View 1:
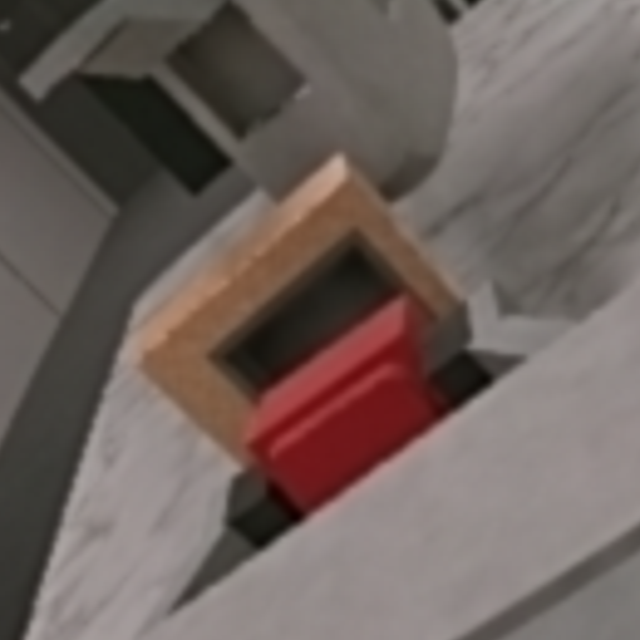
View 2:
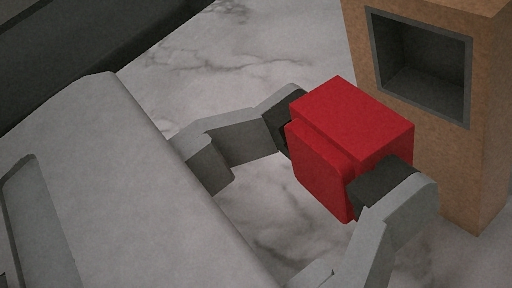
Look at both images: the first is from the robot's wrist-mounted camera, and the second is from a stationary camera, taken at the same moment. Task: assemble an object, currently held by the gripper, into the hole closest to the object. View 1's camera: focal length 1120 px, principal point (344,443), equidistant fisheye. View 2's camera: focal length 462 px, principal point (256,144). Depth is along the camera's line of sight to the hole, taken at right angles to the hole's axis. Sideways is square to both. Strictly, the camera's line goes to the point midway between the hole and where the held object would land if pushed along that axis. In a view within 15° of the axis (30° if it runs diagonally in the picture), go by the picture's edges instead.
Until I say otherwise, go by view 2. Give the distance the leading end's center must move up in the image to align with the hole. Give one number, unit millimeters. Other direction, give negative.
6.3
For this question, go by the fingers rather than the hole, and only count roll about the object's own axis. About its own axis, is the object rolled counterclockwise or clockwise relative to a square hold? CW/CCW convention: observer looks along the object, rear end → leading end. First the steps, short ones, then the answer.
Across its leading end, its midline runs from (341,111) to (413,163)
Square in the fingers, that would run from (341,112) to (413,161)
So it's rolled about 2° clockwise
=> clockwise
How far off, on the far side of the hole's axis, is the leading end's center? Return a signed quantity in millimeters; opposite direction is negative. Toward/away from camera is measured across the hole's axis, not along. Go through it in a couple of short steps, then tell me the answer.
View 2: leading end at (374,135), hole at (417,68)
View 1: leading end at (391,414), hole at (345,361)
Let g be the gap along the axis, d the offset away from view 2's camera, and s the offset downward in view 2
s ≈ 6.3 mm
In view 2 it looks 22.8 mm out along the axis: 0.81 g + 0.59 d - 0.01 s = 22.8
In view 1 it looks 10.1 mm out along the axis: 0.38 g + 0.92 d + 0.03 s = 10.1
Solving: g = 29.1 mm, d = -1.3 mm
=> -1.3
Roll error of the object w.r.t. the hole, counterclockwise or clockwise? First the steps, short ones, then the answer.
Across its leading end, its midline runs from (341,111) to (413,163)
Matched to the hole, that would run from (341,112) to (413,162)
So it's rolled about 2° clockwise
=> clockwise
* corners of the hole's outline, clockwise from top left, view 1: (221,356), (354,242), (467,367), (337,471)
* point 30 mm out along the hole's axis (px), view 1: (355,428)
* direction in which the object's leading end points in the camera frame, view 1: [0.10, -0.44, 0.89]
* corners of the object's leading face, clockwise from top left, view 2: (337,73), (415,124), (411,196), (344,143)
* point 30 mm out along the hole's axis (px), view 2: (357,124)
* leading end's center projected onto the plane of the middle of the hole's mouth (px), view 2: (432,79)
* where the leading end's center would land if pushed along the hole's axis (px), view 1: (376,351)
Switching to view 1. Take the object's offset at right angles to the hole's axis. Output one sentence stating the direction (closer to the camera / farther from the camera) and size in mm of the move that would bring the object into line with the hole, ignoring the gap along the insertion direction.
Move it 0.9 mm farther from the camera.
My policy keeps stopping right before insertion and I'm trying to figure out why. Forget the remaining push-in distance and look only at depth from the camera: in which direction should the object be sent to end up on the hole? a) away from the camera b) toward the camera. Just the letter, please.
a
